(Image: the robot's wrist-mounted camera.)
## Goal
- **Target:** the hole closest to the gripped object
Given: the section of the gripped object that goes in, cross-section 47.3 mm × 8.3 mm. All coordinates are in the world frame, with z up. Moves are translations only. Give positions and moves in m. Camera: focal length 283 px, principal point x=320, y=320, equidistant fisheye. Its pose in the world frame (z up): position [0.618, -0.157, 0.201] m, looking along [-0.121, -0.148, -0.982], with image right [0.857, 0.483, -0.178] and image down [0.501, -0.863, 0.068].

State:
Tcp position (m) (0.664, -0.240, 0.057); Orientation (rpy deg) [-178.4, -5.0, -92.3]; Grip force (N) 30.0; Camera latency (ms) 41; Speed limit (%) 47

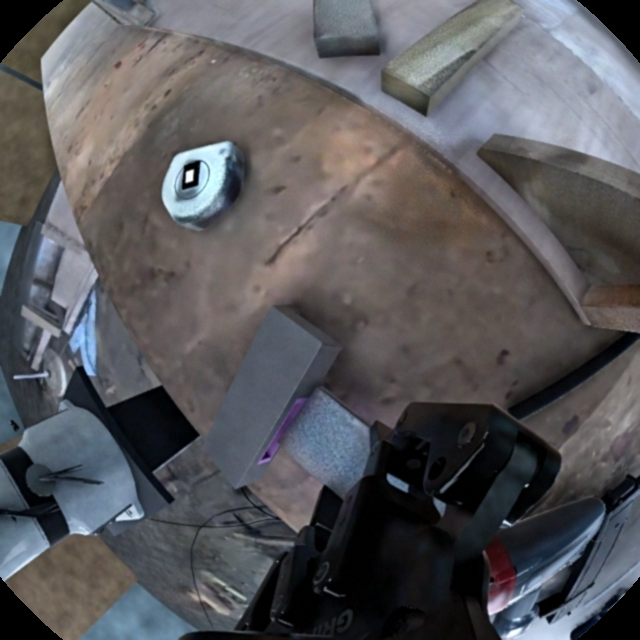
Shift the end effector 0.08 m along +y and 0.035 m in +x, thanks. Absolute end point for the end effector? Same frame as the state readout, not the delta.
(0.699, -0.160, 0.057)
